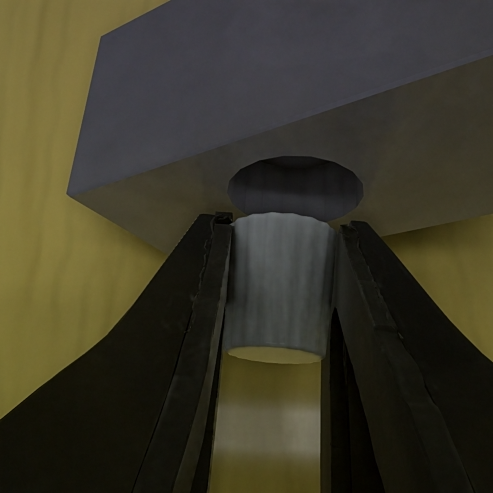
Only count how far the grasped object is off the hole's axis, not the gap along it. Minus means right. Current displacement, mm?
2 mm
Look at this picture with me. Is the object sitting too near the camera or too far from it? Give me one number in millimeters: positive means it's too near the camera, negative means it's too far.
-4 mm
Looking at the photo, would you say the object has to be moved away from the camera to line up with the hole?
No
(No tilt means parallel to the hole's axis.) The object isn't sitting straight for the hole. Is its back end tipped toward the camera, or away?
Away
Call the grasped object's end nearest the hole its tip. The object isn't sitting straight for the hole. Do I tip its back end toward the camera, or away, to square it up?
Toward
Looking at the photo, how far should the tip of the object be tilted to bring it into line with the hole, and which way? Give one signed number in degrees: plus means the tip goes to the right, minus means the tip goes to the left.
-2°
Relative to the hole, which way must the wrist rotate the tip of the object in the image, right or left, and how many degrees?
Left, 2 degrees
